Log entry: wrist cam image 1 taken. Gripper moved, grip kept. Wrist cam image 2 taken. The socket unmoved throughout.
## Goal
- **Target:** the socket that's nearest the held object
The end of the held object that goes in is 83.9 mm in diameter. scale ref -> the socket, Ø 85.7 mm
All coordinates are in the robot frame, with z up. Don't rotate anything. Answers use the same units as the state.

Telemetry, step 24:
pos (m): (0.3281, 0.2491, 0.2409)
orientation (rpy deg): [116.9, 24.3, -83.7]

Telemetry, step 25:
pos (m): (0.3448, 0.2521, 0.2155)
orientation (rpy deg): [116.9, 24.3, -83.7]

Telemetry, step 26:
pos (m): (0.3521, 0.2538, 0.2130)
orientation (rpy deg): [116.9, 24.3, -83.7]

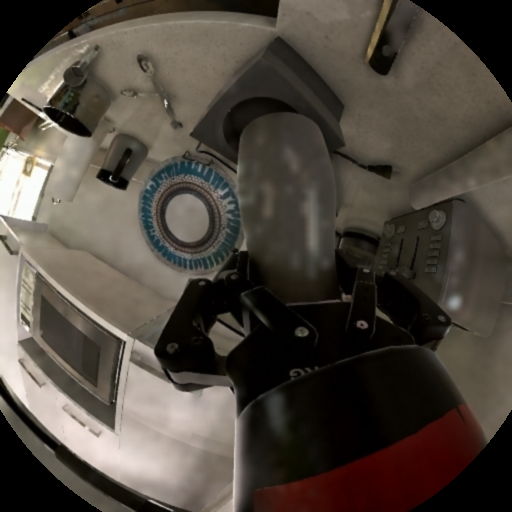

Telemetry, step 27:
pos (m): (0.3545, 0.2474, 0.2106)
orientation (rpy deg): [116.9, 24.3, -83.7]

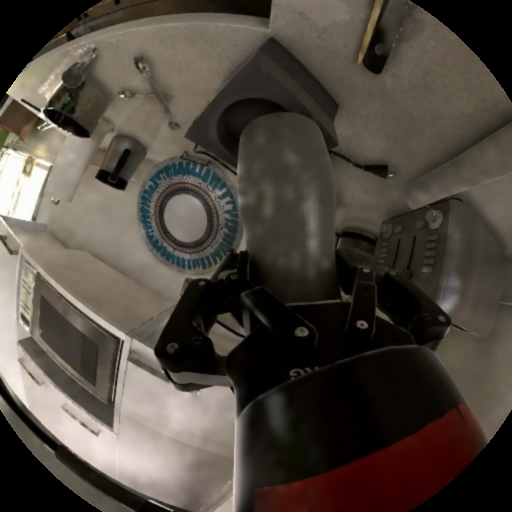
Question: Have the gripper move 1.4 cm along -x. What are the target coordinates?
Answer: (0.3405, 0.2474, 0.2106)
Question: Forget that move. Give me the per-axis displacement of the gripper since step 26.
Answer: (0.0024, -0.0064, -0.0024)
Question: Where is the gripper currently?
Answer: (0.3545, 0.2474, 0.2106)
